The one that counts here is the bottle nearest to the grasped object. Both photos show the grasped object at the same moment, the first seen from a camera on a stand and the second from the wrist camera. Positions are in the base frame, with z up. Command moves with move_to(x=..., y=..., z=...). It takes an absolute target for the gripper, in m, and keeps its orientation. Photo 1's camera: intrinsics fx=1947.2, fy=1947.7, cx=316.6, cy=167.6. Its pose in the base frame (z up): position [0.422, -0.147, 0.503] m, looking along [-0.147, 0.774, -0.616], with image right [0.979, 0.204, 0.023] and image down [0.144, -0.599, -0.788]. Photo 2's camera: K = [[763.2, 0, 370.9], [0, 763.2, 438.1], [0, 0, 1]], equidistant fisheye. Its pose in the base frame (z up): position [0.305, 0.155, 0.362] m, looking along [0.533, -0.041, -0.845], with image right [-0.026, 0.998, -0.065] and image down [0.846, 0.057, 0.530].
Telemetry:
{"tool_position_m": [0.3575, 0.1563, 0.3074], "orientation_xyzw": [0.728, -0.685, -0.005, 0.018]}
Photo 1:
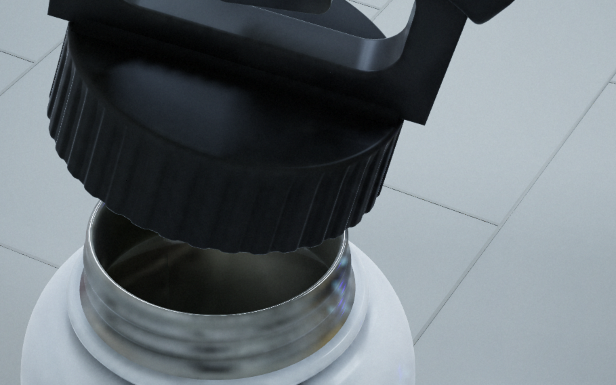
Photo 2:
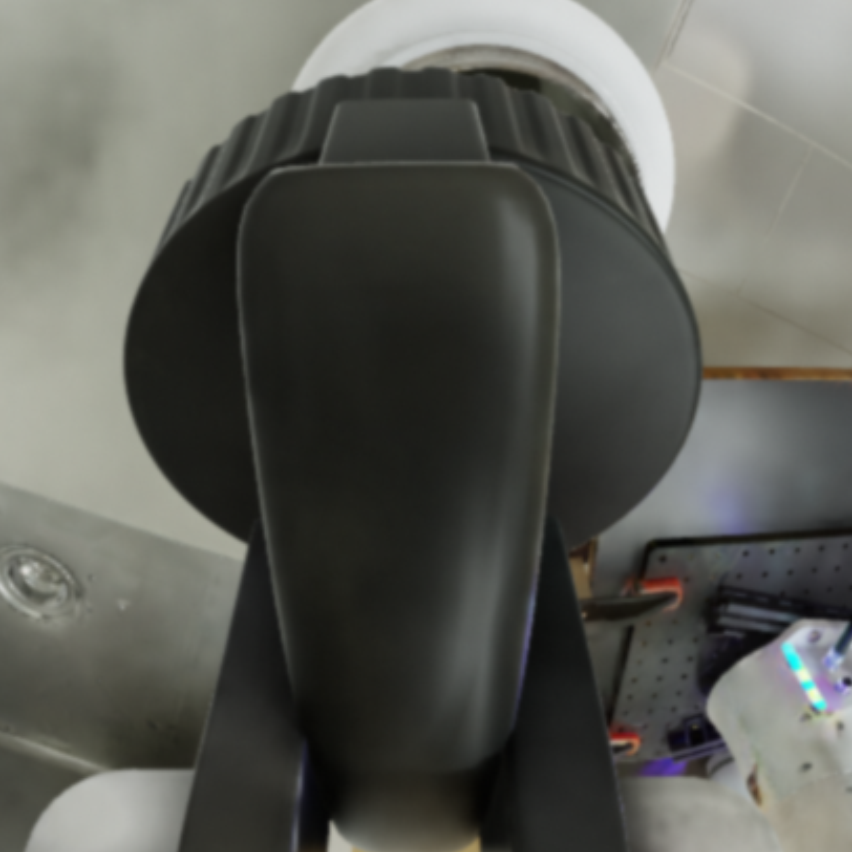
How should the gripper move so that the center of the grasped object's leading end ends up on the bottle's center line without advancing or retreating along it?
move_to(x=0.3540, y=0.1692, z=0.3074)

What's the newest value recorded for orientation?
[0.728, -0.685, -0.005, 0.018]
